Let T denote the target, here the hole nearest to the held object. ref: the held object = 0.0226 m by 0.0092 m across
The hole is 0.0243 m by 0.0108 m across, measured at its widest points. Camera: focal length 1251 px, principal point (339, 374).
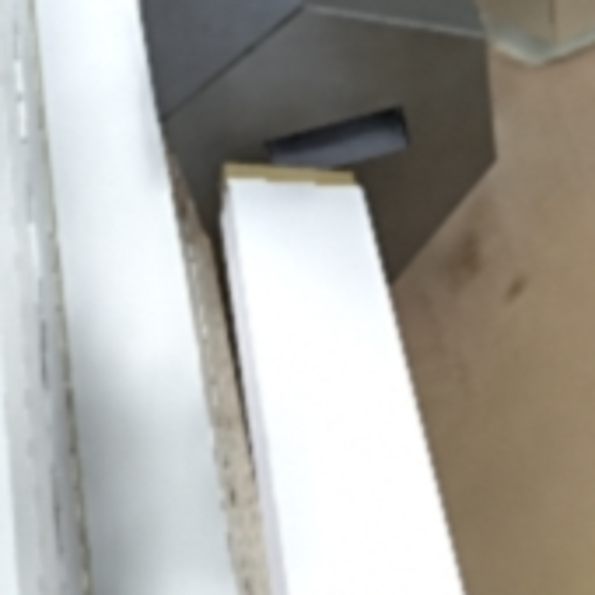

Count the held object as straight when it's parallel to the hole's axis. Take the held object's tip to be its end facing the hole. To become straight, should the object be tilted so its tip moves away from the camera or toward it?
It should be tilted so its tip moves toward the camera.
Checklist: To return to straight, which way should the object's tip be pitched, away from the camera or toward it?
The tip should be pitched 9° toward the camera.
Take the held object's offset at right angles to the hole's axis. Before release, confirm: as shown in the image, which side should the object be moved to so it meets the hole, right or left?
Right
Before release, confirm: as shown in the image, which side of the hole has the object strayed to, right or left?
Left
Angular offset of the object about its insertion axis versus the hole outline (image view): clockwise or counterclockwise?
clockwise
